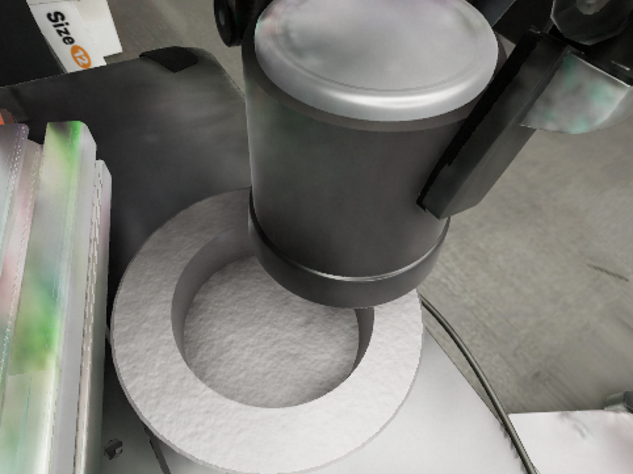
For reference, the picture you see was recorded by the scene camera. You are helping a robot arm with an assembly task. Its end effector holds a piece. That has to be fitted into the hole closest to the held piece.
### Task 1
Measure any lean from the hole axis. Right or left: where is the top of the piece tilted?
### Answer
left
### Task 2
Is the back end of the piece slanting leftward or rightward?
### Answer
It slants leftward.
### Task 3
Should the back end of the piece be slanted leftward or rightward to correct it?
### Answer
It should be slanted rightward.
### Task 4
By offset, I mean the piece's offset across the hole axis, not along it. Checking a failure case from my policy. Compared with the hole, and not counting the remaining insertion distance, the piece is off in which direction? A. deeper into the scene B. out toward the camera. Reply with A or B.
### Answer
A
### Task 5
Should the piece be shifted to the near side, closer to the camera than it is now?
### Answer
Yes
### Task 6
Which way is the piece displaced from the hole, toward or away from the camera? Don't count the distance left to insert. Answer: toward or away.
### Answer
away
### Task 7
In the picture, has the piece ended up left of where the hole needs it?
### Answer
No
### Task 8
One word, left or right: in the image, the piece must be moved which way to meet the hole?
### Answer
left
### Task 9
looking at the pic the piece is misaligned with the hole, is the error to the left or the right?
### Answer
to the right
